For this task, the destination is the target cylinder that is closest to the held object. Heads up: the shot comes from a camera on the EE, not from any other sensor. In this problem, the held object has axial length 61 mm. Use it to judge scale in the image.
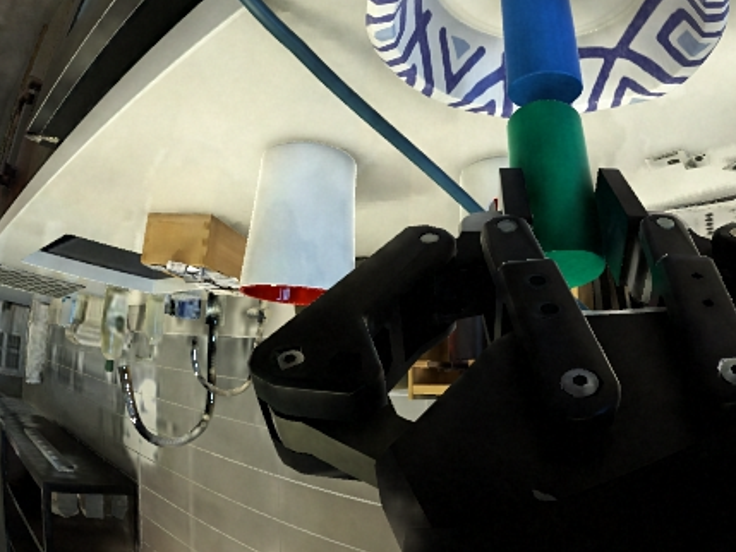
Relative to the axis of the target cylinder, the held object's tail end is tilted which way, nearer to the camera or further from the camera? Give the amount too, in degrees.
Nearer, 15°
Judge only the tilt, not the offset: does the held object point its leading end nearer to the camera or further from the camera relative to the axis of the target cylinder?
Further
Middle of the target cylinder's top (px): (545, 93)
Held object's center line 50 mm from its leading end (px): (557, 242)
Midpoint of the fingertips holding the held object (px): (555, 196)
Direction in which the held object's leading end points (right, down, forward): [0.02, -0.80, 0.60]
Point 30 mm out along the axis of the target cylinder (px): (551, 166)
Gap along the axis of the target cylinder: 12.5 mm
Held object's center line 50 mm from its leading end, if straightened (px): (553, 256)
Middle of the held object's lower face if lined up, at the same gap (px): (548, 122)
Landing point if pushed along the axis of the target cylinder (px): (541, 96)
